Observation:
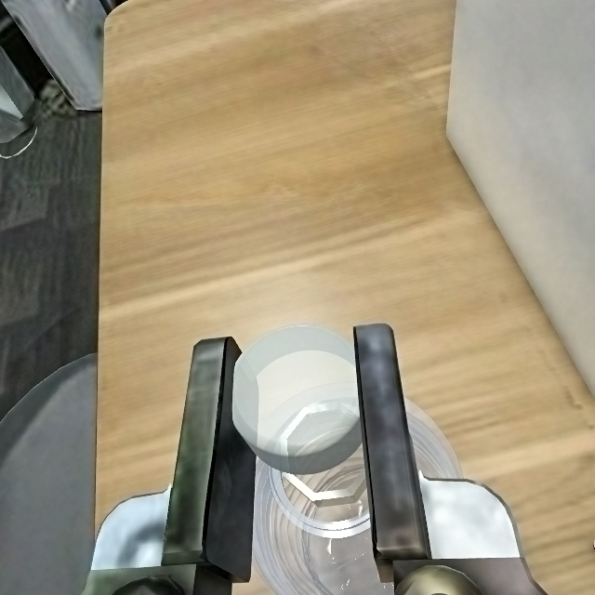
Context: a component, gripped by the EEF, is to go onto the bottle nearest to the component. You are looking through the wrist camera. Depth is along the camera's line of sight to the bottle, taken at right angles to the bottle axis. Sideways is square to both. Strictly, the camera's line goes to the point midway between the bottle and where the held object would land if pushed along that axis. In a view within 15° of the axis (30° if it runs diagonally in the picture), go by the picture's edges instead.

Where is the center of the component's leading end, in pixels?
(305, 407)
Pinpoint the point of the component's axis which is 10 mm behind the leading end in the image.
(296, 384)
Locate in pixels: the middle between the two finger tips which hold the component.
(299, 352)
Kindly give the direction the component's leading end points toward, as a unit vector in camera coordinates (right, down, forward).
[0.18, 0.59, 0.79]
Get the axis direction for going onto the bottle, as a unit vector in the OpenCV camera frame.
[0.18, 0.52, 0.83]
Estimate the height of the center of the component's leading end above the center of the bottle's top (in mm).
10.6 mm
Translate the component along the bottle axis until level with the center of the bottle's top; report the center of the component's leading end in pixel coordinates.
(314, 424)
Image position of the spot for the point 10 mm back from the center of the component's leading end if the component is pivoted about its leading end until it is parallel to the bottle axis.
(296, 388)
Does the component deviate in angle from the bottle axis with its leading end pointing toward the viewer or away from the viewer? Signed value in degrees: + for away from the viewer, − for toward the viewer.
-4
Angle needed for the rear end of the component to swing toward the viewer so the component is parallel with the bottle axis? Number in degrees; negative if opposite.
4
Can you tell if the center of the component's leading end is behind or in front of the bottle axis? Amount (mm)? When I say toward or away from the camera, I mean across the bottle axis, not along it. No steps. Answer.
Behind, 5.8 mm
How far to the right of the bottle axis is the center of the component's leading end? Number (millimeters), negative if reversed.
0.0
